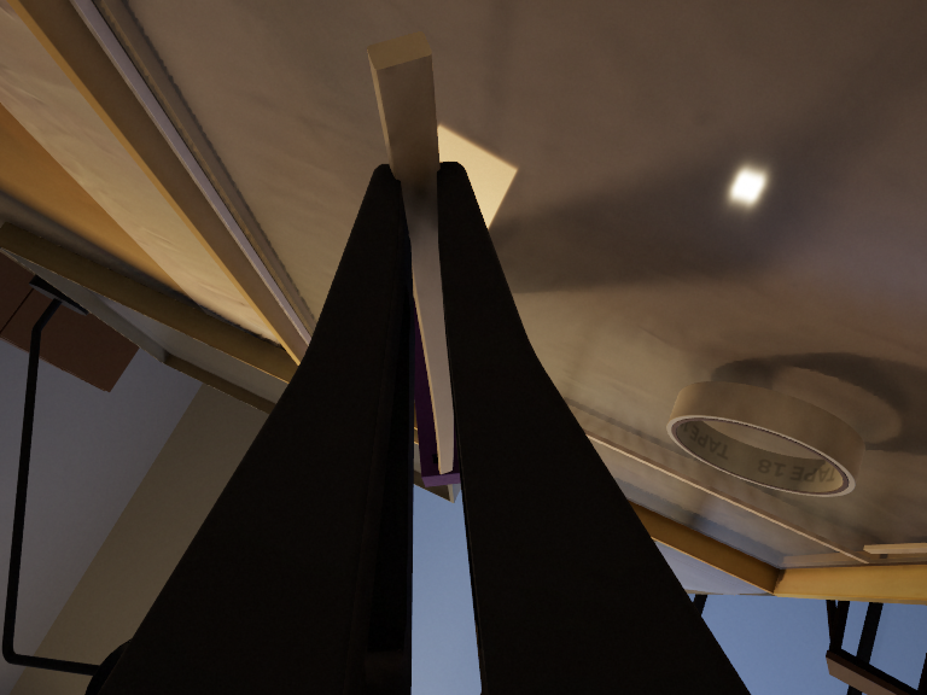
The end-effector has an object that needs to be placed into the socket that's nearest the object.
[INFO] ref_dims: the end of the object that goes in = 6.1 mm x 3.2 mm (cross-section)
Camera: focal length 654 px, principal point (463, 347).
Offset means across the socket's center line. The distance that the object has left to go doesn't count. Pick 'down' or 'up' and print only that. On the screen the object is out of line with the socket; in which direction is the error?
down

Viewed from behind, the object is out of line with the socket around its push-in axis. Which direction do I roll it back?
Clockwise

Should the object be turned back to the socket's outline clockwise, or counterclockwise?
clockwise

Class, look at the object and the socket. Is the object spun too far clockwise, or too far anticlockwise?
anticlockwise

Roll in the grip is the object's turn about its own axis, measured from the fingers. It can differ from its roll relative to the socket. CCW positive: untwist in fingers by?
-17°

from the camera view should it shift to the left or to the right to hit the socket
to the left

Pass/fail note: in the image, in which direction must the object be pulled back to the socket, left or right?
Left

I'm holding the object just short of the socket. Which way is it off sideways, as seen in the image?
Right.
